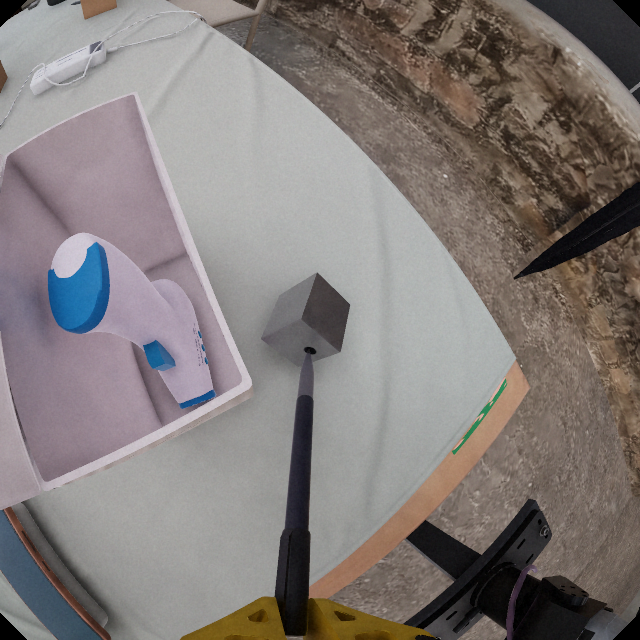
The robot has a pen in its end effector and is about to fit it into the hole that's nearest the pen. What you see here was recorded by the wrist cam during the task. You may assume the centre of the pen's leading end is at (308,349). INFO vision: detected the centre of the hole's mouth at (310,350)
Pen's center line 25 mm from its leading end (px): (306,378)
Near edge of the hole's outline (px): (311,347)
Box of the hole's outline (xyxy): [304, 346, 316, 354]
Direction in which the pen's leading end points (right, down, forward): [0.02, -0.53, 0.85]
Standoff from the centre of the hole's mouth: 3.0 mm
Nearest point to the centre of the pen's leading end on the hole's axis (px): (309,354)
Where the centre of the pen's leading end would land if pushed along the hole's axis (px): (309,346)
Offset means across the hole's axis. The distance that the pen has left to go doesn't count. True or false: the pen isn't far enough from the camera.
True
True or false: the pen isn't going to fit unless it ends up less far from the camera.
False
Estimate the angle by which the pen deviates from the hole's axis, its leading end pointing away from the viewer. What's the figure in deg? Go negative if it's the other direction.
18.5
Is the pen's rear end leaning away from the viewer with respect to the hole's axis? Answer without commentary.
No
